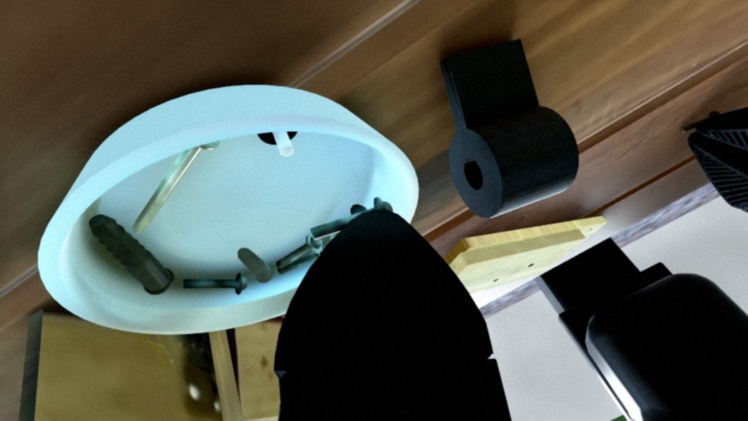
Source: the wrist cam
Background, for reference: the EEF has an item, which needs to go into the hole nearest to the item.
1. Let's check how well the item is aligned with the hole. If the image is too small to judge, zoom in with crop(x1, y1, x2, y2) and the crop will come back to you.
crop(310, 110, 560, 360)
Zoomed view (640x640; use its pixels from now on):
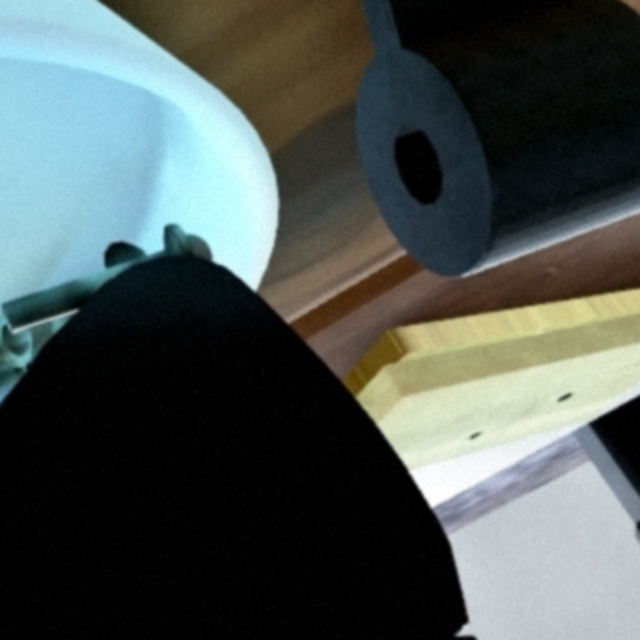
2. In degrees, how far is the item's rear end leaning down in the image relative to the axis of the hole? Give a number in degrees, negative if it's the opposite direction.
0
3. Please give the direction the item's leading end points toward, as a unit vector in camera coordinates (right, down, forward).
[0.92, -0.31, 0.24]
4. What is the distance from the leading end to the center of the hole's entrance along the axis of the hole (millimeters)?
26.5 mm
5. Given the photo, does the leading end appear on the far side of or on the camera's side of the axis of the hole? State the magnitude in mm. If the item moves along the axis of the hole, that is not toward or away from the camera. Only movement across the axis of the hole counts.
Camera's side, 0.4 mm
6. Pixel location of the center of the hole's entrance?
(417, 165)
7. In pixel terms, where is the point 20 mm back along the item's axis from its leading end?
(31, 311)
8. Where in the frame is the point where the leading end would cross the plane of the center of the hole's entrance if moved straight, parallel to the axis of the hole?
(423, 179)
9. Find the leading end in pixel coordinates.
(210, 251)
